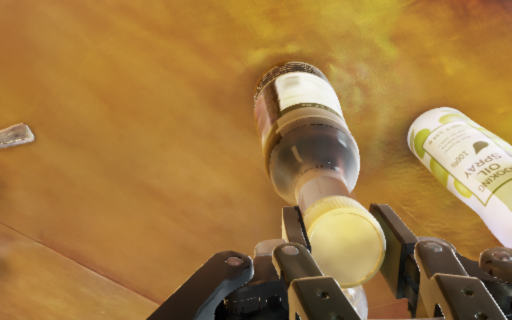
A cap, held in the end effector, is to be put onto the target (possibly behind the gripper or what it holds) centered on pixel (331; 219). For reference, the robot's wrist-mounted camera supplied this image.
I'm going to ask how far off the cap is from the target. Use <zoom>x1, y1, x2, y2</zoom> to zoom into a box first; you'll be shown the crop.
<zoom>250, 150, 410, 310</zoom>
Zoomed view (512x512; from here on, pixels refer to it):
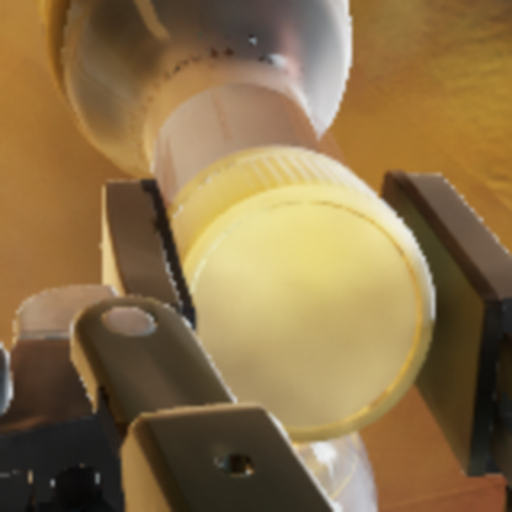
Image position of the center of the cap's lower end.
(272, 268)
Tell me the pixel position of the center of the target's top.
(260, 221)
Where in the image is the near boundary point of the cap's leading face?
(230, 153)
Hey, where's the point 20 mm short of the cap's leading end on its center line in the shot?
(304, 319)
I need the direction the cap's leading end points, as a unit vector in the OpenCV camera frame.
[0.02, -0.11, 0.99]
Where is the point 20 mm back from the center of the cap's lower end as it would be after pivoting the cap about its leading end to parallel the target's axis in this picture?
(305, 367)
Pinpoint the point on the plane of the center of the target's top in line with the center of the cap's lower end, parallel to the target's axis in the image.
(262, 238)
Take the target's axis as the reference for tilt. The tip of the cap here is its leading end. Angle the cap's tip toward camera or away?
toward
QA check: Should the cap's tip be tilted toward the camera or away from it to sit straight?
The tip should be tilted 18° toward the camera.
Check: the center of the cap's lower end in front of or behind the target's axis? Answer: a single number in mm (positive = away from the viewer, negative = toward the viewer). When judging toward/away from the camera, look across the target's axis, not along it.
+2.9
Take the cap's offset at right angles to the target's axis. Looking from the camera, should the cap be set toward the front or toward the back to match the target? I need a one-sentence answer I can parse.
It should be set toward the front.
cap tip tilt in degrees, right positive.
-5
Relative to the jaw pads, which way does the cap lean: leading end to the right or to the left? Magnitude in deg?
right, 1°
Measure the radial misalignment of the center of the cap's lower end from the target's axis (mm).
3.0 mm
